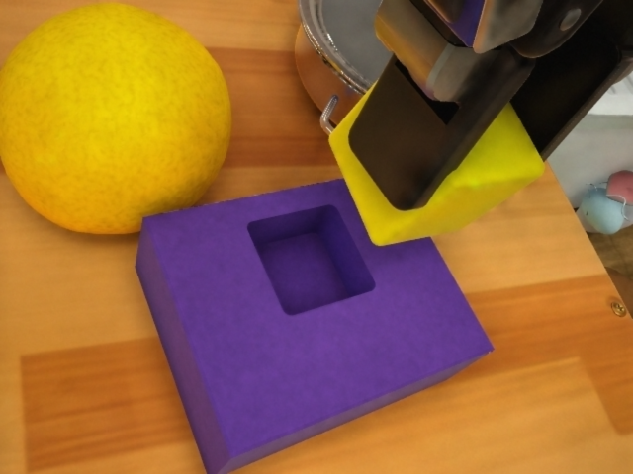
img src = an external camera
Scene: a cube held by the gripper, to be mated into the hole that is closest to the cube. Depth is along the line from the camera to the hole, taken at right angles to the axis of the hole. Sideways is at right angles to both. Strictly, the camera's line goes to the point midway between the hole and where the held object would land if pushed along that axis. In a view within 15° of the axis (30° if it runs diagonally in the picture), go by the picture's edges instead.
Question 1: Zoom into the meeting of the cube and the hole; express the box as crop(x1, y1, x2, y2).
crop(180, 30, 560, 410)
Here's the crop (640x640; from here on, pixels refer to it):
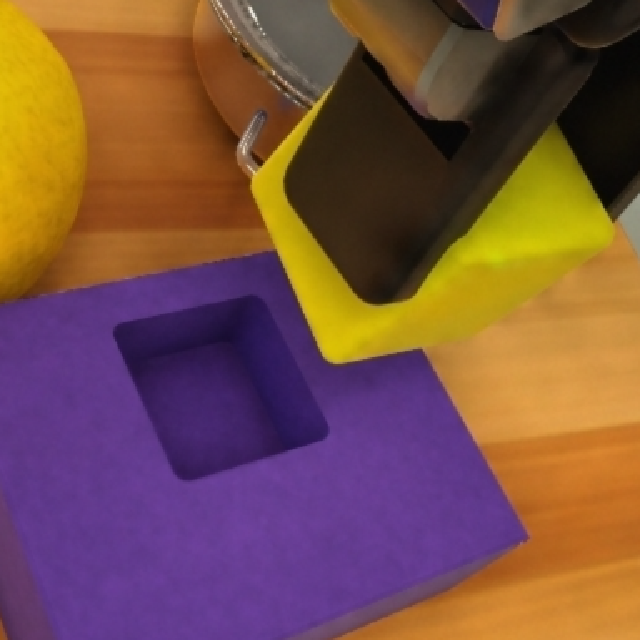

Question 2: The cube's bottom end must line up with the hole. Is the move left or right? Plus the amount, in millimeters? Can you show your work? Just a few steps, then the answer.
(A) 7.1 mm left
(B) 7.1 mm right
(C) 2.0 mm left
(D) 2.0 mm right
Bottom at (359, 264), hole at (222, 381)
Gap along the axis ≈ 38.8 mm
Pushed straight in, it lands at (264, 393)
Its miss has a component of 41.6 px right
Scale that way ≈ 5.85 px/mm
Offset = 41.6 / 5.85 = 7.1 mm
Answer: A

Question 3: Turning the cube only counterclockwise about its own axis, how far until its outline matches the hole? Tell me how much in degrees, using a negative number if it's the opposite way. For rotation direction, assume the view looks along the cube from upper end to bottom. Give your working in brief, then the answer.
Across its bottom, its midline runs from (320, 178) to (401, 355)
Matched to the hole, that would run from (320, 178) to (402, 355)
So it's rolled about 0°
Answer: 0

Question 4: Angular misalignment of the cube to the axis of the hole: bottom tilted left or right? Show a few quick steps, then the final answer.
Bottom at (359, 264)
10 mm back along its center line: (402, 226)
If it were straight, that would be at (391, 221)
The difference has a component of 12.5 px right
At about 7.51 px/mm, that's 12.5 / 7.51 = 1.7 mm
Its upper end leans asin(1.7 / 10) = 10° that way, so its bottom points left
Answer: left

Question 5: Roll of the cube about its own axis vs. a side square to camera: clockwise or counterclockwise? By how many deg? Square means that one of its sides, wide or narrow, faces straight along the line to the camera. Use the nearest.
clockwise, 24°

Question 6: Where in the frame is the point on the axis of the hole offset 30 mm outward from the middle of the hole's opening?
(286, 283)

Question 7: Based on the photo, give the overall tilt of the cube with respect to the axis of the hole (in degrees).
10°
